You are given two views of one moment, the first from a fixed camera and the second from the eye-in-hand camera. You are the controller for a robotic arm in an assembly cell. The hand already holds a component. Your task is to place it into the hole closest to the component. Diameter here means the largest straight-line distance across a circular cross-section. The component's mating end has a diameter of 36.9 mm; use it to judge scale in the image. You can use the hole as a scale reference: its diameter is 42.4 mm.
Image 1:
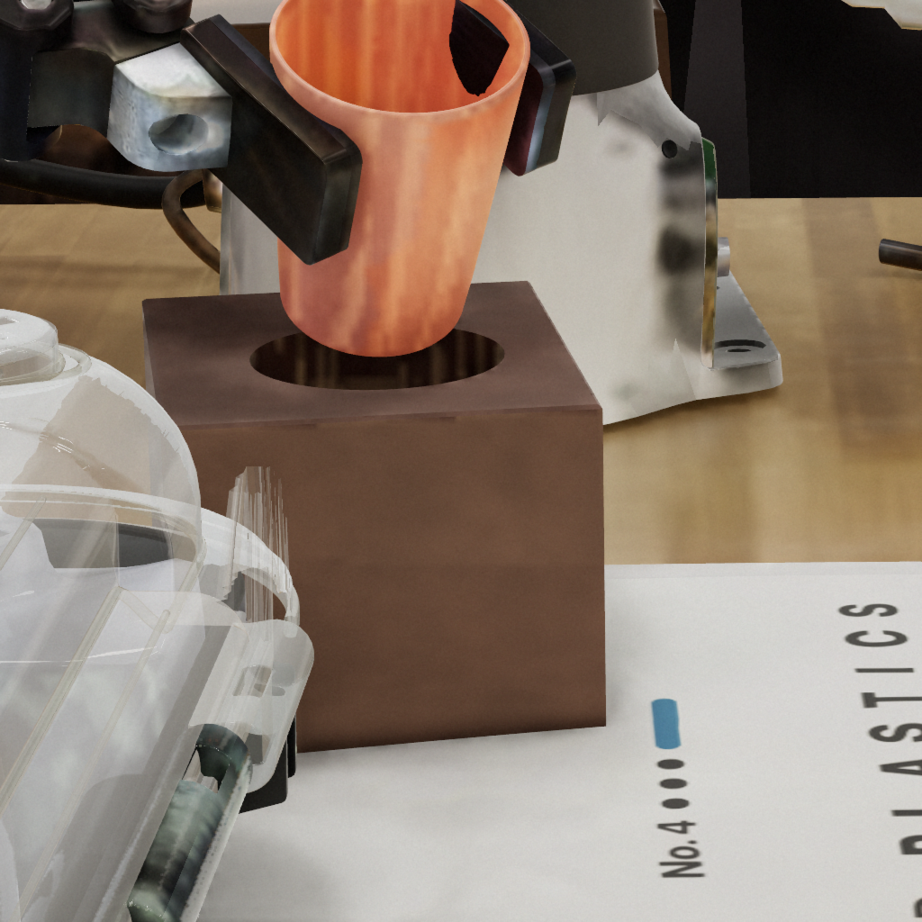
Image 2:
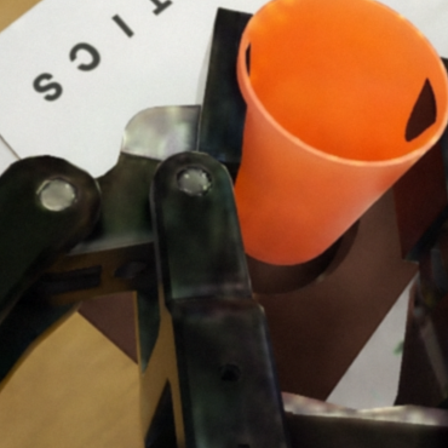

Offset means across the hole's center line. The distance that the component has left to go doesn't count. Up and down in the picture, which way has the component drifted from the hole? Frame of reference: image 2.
Down
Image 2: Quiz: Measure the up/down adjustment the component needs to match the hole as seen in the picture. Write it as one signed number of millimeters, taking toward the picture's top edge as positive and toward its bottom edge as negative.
+0.9 mm
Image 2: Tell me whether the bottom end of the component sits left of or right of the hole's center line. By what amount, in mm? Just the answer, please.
Right, 0.3 mm
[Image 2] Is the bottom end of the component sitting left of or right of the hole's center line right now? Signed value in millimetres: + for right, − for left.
0.3
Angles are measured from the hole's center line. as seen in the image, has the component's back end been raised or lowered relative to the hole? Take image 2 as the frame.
it's been raised.
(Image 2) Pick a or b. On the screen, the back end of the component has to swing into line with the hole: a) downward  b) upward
a
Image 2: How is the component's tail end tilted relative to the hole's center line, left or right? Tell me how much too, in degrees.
Right, 11.9°
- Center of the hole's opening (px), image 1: (377, 355)
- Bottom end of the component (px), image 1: (370, 302)
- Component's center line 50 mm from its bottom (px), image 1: (398, 48)
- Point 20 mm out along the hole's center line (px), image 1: (374, 235)
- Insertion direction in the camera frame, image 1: [0.02, 0.96, 0.28]
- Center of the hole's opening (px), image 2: (276, 206)
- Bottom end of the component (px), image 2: (278, 206)
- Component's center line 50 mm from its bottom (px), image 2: (346, 76)
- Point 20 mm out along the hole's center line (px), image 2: (279, 196)
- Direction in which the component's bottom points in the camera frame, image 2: [-0.27, 0.61, 0.74]
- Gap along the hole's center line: 8.9 mm
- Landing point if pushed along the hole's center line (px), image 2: (277, 210)
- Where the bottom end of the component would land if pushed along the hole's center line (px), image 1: (372, 355)
